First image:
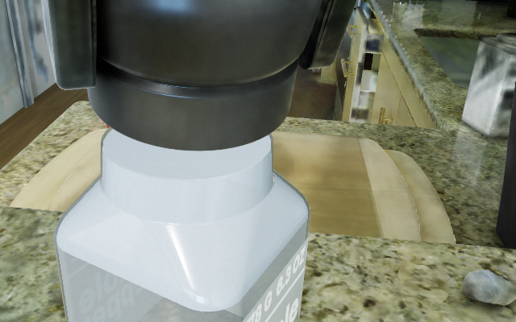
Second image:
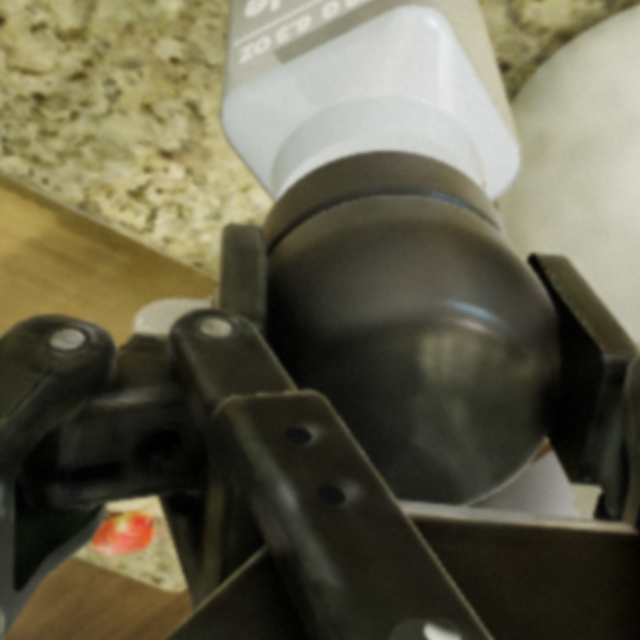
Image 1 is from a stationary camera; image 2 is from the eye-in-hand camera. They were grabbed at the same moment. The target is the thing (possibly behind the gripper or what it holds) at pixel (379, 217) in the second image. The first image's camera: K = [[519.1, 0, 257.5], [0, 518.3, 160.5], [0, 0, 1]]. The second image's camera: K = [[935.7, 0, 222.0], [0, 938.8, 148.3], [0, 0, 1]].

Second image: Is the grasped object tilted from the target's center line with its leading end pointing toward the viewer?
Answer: No

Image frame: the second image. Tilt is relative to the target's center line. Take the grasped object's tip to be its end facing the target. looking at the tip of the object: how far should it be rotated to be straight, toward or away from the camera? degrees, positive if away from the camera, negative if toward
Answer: -9°

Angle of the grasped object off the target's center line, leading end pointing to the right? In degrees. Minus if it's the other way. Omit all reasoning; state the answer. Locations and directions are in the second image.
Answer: -3
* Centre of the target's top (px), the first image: [189, 136]
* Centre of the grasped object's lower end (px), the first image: [191, 94]
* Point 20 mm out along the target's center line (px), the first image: [187, 58]
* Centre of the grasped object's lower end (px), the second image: [379, 257]
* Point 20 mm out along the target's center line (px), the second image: [387, 292]
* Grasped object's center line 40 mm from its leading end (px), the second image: [407, 412]
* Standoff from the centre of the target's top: 11.1 mm
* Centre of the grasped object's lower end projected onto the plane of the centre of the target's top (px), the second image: [374, 217]
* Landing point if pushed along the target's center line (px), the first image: [192, 136]

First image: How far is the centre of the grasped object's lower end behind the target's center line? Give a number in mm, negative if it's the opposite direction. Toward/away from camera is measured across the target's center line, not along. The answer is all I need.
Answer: 0.3

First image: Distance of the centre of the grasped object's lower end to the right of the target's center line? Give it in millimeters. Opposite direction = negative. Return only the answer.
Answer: 0.8

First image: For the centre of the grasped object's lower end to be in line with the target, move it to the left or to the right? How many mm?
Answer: Left, 0.8 mm

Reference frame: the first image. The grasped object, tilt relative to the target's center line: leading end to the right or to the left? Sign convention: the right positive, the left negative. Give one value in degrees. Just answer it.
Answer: -3

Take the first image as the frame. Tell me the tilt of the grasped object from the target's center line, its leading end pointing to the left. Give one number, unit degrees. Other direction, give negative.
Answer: 3
